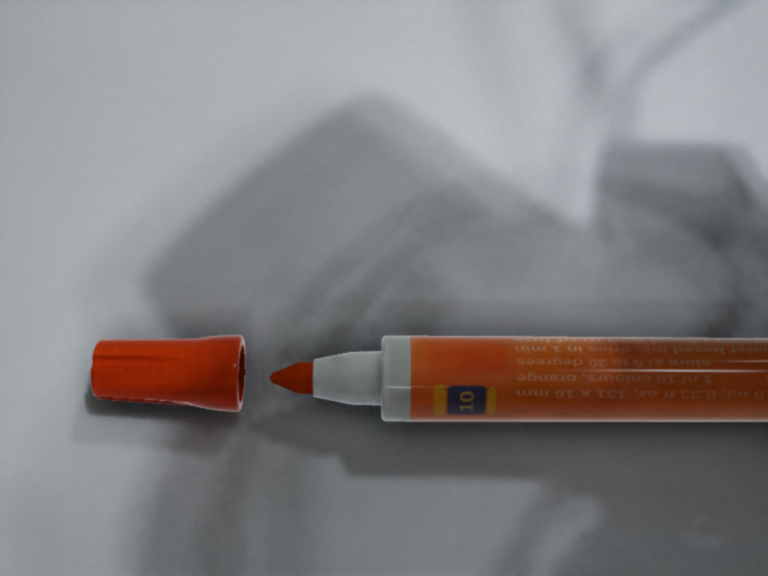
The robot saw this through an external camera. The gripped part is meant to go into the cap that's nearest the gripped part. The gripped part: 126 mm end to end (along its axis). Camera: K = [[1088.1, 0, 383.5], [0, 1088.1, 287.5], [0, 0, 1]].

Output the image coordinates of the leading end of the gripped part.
[269, 377]
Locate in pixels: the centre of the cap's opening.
[241, 373]
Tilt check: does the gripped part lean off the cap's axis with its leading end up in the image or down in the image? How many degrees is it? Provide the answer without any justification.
Down, 1.4°
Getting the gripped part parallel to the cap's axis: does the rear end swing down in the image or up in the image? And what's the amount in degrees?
Down, 1.4°
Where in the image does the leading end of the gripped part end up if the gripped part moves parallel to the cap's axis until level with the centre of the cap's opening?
[240, 377]
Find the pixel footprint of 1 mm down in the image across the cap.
5.2
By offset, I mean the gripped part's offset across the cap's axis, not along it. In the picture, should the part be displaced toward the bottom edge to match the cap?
No
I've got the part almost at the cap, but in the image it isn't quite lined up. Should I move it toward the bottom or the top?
top
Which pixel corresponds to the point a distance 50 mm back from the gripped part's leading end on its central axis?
[529, 378]
